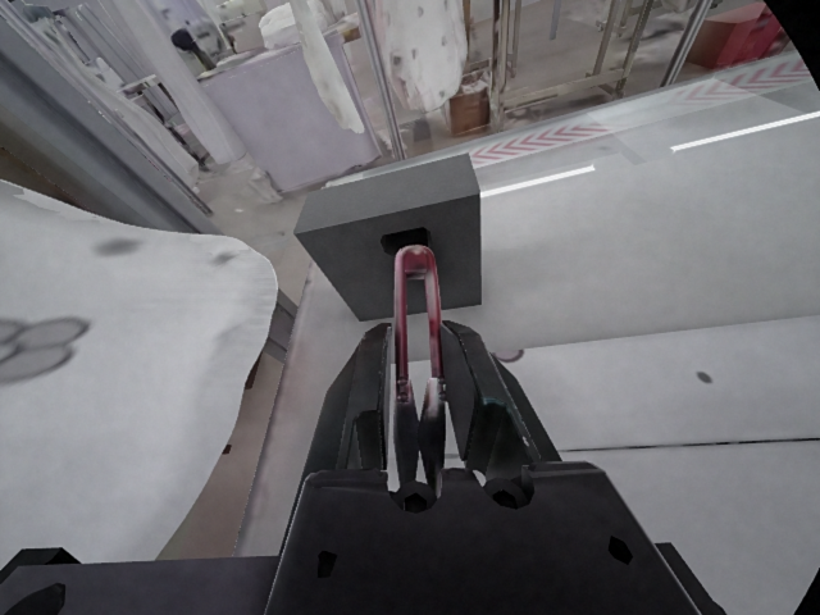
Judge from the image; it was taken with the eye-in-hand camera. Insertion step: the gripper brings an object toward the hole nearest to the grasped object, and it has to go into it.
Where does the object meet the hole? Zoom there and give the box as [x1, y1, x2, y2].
[300, 170, 500, 370]
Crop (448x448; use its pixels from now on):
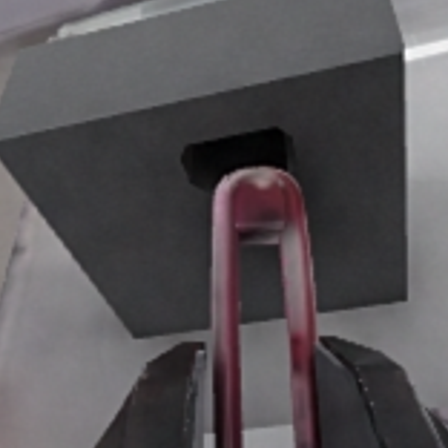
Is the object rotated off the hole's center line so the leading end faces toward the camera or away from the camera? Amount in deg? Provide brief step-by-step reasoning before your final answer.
Leading end at [257, 173]
50 mm back along its center line: [266, 398]
If it were straight, that would be at [264, 377]
The difference has a component of 26.0 px away from the camera
At about 2.64 px/mm, that's 26.0 / 2.64 = 9.8 mm
Its back end leans asin(9.8 / 50) = 11° that way, so its leading end points toward the camera
=> Toward, 11°
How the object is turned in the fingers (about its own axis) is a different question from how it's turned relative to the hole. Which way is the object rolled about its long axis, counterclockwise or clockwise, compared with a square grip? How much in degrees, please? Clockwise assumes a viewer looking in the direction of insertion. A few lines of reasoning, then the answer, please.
Across its leading end, its midline runs from [231, 174] to [283, 173]
Square in the fingers, that would run from [231, 173] to [283, 173]
So it's rolled about 1° counterclockwise
=> Counterclockwise, 1°
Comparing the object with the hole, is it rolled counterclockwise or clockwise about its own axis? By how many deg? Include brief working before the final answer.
Across its leading end, its midline runs from [231, 174] to [283, 173]
Matched to the hole, that would run from [232, 177] to [283, 169]
So it's rolled about 13° clockwise
=> Clockwise, 13°
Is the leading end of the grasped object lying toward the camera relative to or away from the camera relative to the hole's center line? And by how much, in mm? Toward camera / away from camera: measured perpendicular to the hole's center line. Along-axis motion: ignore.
Away, 2.6 mm
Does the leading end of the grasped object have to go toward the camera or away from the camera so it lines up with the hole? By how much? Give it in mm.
Toward, 2.6 mm
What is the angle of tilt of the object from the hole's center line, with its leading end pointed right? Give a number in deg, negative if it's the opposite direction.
-1
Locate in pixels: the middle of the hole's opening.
[239, 160]
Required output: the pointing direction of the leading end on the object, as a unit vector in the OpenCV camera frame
[-0.02, -0.91, 0.41]
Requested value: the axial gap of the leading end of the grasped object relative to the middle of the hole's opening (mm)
1.3 mm
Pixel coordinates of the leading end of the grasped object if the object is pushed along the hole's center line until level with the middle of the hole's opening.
[257, 169]
